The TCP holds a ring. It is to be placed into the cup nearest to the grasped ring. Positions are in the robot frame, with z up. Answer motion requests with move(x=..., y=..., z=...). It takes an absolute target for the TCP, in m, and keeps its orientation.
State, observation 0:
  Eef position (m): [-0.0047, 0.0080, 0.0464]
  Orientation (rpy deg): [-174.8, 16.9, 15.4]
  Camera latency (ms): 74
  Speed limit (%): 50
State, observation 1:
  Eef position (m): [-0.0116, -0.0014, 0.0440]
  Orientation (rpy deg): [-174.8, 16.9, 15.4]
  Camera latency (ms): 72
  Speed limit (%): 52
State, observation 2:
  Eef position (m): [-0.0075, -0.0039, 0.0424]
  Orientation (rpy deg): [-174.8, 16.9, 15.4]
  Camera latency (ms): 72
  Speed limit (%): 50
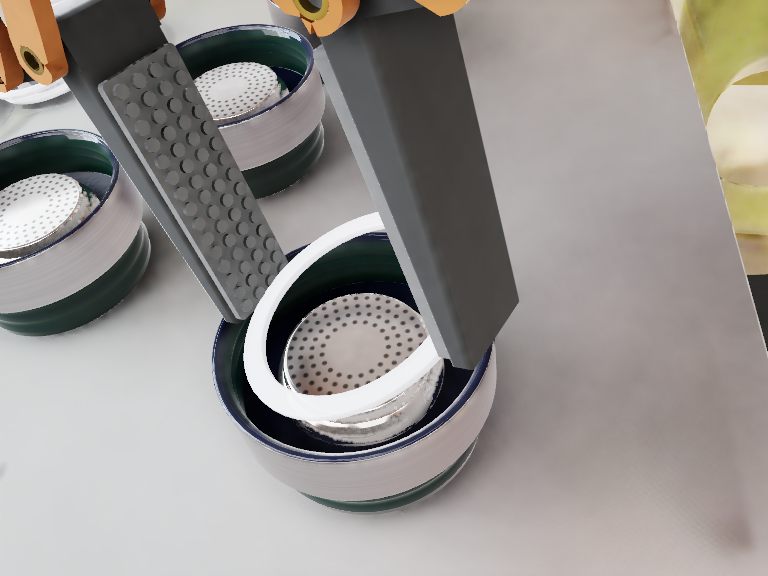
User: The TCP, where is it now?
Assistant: [-0.0075, -0.0039, 0.0424]

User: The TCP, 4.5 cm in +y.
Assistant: move(x=-0.0075, y=0.0411, z=0.0424)

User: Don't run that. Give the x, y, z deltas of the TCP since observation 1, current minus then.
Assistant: [0.0041, -0.0025, -0.0016]

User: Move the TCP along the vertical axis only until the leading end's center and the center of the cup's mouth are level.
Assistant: move(x=-0.0075, y=-0.0039, z=0.0325)
